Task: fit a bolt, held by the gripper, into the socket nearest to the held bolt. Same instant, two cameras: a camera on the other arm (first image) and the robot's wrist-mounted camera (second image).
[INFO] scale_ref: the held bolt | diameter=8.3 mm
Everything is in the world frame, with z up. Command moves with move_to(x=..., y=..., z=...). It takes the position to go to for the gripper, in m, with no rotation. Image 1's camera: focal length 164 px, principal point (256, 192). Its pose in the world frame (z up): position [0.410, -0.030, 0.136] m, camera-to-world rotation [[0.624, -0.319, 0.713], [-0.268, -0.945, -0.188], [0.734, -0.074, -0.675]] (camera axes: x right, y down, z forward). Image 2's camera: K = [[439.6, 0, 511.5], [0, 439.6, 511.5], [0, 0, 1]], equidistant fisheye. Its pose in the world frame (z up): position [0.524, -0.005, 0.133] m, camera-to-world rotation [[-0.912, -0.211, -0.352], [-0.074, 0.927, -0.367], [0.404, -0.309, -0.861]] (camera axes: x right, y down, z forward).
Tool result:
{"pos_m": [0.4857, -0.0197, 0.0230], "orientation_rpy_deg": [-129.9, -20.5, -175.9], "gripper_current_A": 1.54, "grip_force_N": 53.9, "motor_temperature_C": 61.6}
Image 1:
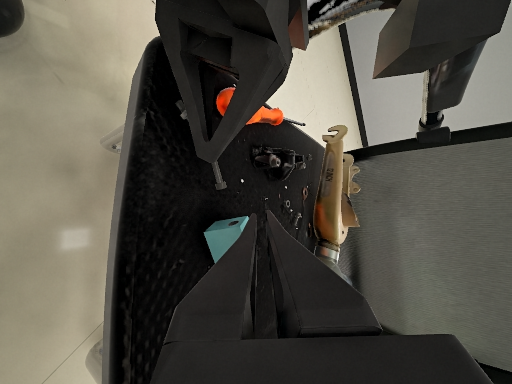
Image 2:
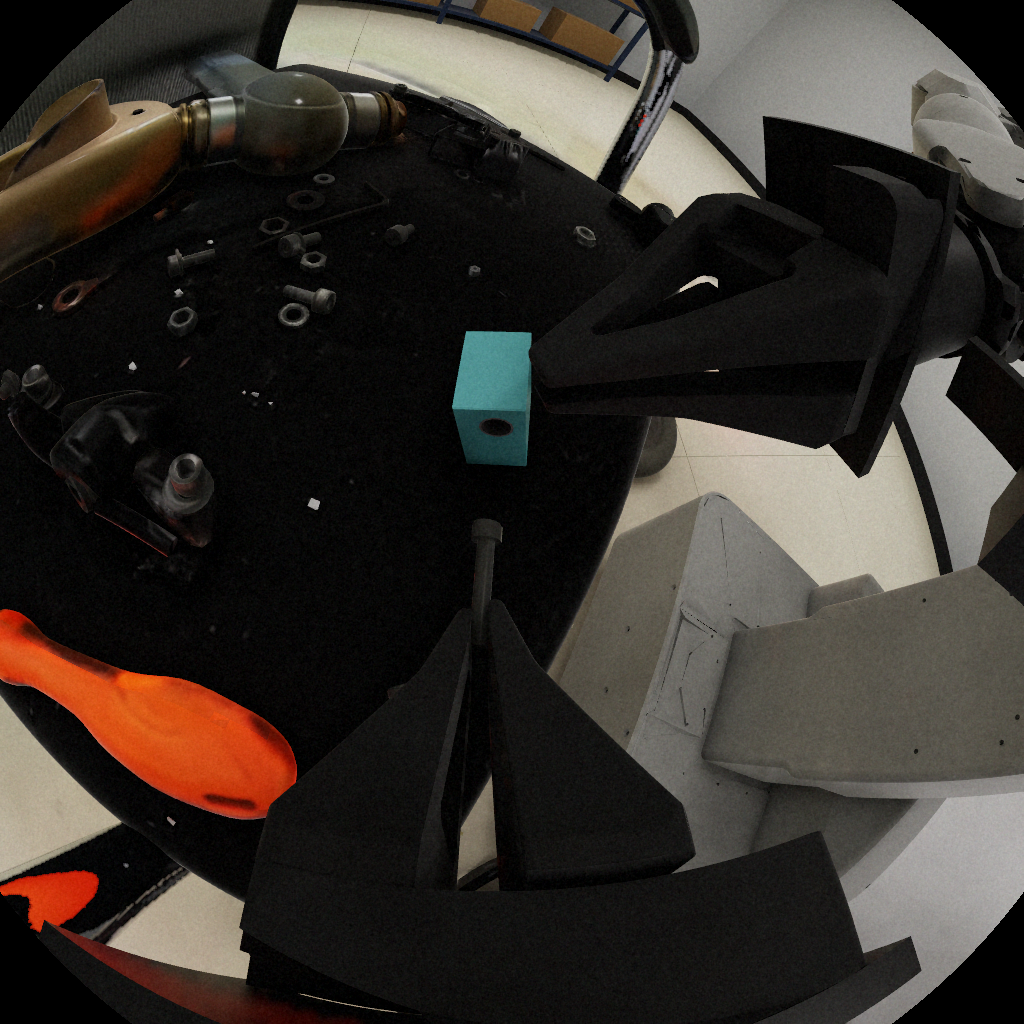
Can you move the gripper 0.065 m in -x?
move_to(x=0.4207, y=-0.0197, z=0.0230)
